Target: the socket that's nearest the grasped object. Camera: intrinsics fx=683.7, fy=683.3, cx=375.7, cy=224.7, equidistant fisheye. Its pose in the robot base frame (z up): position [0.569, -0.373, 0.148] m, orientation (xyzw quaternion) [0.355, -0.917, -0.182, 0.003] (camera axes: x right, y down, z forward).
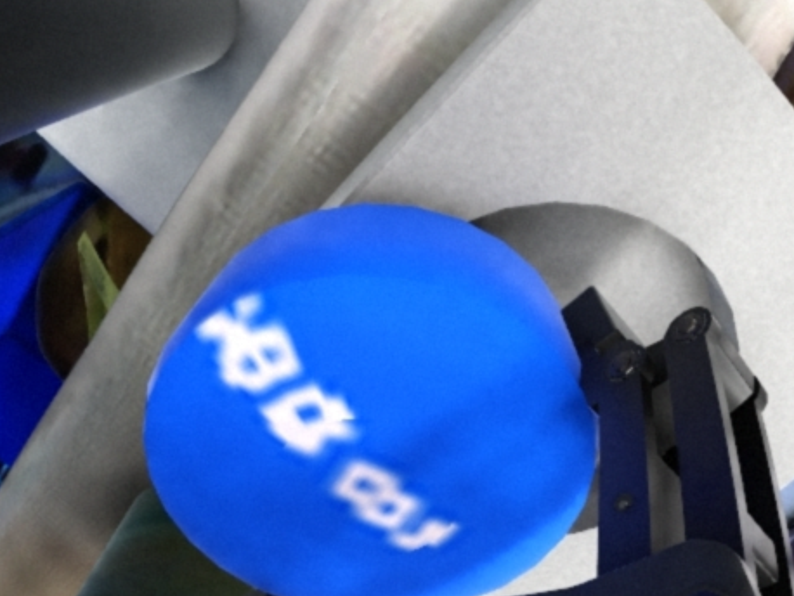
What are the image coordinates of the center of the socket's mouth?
(547, 396)
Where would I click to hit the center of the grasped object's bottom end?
(378, 388)
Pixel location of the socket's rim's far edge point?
(531, 538)
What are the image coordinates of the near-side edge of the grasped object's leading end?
(368, 200)
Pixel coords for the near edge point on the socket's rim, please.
(560, 201)
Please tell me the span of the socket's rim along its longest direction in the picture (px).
395 px
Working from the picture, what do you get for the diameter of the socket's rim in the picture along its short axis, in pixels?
330 px
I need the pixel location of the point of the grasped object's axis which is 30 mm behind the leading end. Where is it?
(366, 498)
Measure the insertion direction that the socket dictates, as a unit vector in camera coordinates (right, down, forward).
[0.12, -0.34, 0.93]
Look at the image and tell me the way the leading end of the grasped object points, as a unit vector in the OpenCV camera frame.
[0.06, -0.35, 0.93]
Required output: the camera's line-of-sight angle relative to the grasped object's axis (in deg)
34°
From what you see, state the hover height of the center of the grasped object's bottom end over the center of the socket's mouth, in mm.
4 mm
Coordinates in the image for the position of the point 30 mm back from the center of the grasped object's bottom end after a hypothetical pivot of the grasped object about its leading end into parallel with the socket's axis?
(353, 495)
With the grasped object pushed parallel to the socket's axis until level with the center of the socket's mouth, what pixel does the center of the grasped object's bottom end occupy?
(380, 378)
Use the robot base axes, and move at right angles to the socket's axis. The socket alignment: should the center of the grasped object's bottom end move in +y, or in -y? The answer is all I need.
-y
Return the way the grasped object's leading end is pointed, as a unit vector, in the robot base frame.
[0.06, 0.03, -1.00]
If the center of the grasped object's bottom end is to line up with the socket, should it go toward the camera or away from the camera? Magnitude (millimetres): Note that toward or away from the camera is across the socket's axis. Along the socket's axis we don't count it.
Away, 4 mm
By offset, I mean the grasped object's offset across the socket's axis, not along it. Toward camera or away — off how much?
4 mm toward the camera.
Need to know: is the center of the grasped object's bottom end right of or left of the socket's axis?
Left
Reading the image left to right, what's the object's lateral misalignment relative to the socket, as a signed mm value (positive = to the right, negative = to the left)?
-32 mm
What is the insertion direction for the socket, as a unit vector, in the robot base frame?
[0.00, 0.00, -1.00]
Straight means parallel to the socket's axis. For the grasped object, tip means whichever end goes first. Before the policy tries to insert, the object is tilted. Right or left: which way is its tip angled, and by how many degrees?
Left, 4 degrees
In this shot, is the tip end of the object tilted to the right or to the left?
It's tilted to the left.
